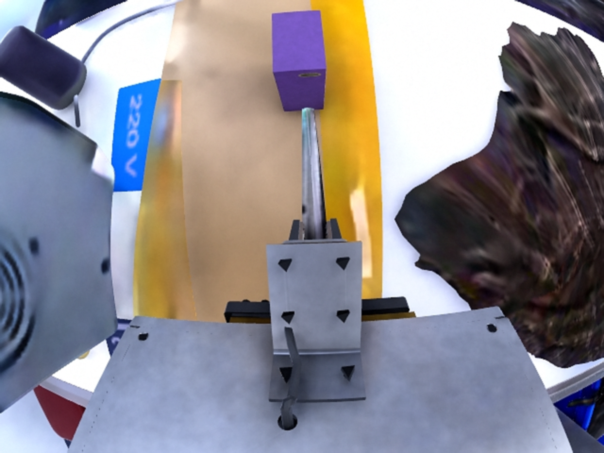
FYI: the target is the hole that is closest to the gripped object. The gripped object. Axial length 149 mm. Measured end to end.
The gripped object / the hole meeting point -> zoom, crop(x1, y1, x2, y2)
crop(240, 50, 350, 160)
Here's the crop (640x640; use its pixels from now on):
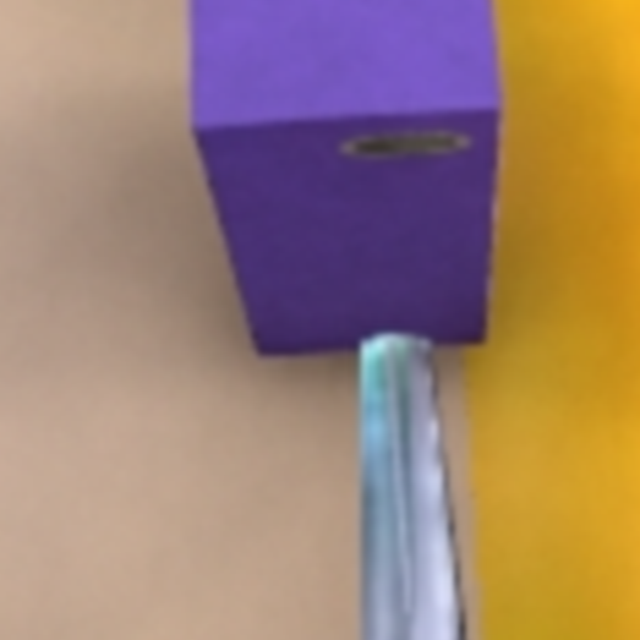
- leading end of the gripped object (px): [395, 335]
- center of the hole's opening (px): [405, 144]
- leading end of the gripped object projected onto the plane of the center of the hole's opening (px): [383, 146]

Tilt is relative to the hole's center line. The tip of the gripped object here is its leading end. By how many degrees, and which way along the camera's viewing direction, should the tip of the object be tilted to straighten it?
5° away from the camera

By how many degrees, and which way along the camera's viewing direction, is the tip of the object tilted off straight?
5° toward the camera
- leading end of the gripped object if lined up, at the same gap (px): [418, 333]
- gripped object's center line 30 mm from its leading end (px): [410, 595]
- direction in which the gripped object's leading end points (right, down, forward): [-0.05, -0.99, -0.09]

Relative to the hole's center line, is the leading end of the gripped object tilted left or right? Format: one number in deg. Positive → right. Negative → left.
0
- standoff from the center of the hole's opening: 25 mm
